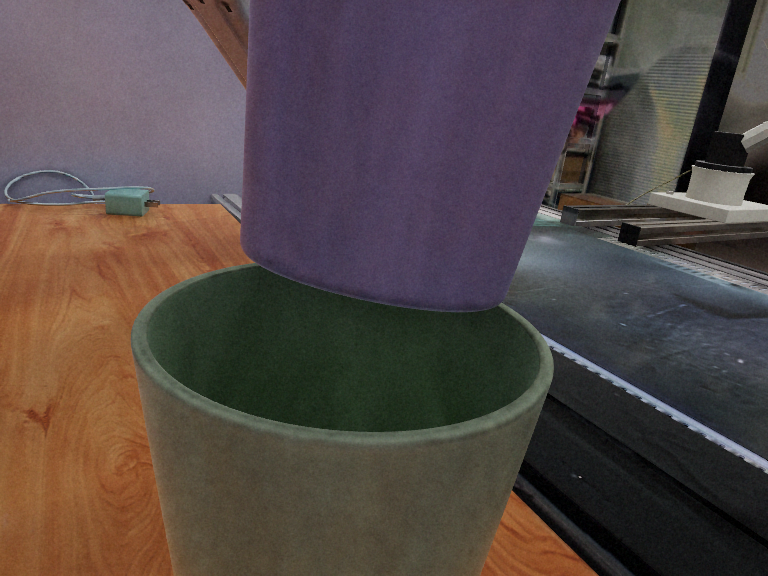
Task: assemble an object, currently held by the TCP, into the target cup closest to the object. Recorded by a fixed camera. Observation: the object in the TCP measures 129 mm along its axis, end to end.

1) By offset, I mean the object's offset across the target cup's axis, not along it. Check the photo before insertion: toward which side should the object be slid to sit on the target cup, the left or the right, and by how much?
The left, 4.2 mm

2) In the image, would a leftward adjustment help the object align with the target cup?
Yes

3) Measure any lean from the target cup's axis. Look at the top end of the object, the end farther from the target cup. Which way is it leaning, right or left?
Right

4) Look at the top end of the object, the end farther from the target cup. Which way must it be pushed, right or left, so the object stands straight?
Left

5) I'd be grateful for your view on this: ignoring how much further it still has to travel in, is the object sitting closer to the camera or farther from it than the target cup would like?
farther

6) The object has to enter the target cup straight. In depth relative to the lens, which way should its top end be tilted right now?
Toward the lens
